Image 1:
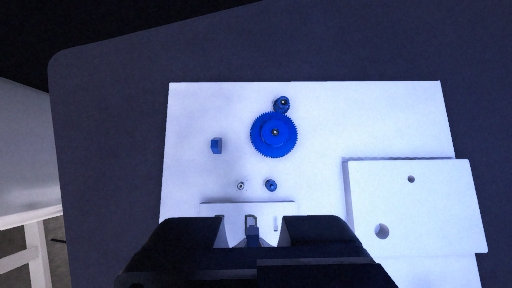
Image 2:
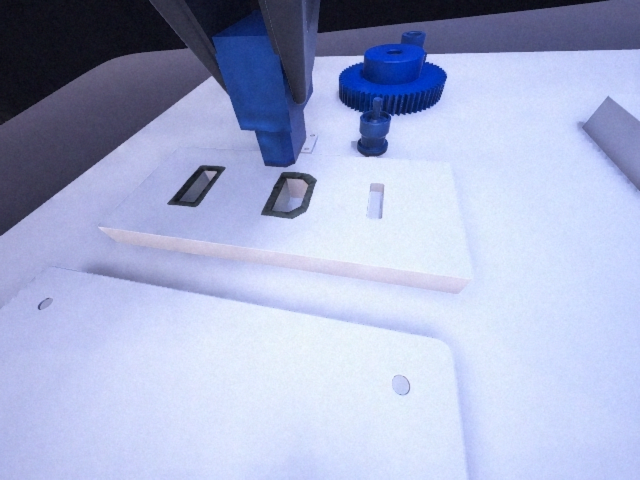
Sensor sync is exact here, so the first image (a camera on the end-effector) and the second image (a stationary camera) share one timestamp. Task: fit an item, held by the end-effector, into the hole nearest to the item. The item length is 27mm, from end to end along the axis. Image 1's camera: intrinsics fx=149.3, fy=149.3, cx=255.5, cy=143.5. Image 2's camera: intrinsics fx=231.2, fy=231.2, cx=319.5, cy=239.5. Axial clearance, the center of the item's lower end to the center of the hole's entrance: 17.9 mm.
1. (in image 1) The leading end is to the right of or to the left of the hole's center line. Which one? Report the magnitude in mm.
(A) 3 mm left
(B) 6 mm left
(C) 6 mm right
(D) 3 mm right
D
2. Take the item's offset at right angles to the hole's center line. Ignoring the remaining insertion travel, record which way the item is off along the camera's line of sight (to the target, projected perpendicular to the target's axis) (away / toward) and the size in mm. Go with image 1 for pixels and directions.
Away, 1 mm
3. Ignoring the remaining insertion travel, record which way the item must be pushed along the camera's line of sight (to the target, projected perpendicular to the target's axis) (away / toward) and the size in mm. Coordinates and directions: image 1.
Toward, 1 mm
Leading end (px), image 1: [252, 233]
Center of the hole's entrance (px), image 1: [250, 225]
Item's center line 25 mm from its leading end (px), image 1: [252, 246]
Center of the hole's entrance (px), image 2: [291, 193]
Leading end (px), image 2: [287, 149]
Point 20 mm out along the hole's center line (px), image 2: [279, 138]
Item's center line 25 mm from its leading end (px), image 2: [265, 32]
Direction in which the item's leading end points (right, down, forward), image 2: [0.06, 0.60, 0.80]
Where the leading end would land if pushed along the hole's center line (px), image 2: [297, 196]
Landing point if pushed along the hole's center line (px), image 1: [253, 226]
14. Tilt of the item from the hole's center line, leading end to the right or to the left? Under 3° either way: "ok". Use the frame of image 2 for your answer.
ok
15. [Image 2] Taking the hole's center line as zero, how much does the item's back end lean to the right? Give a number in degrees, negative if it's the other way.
0
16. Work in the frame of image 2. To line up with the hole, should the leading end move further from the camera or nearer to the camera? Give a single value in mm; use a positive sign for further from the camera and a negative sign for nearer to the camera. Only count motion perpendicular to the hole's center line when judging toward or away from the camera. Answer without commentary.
+2
